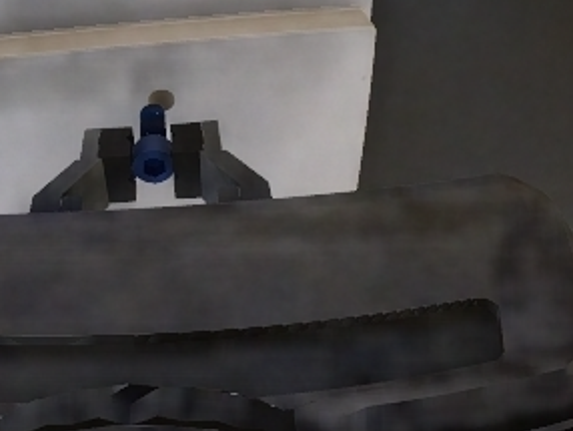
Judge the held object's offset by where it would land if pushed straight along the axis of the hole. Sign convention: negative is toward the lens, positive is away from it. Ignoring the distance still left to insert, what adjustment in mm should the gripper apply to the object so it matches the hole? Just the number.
1.7
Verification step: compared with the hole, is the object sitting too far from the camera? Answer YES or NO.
NO
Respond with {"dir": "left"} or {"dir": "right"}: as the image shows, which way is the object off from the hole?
{"dir": "left"}
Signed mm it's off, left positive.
3.1 mm
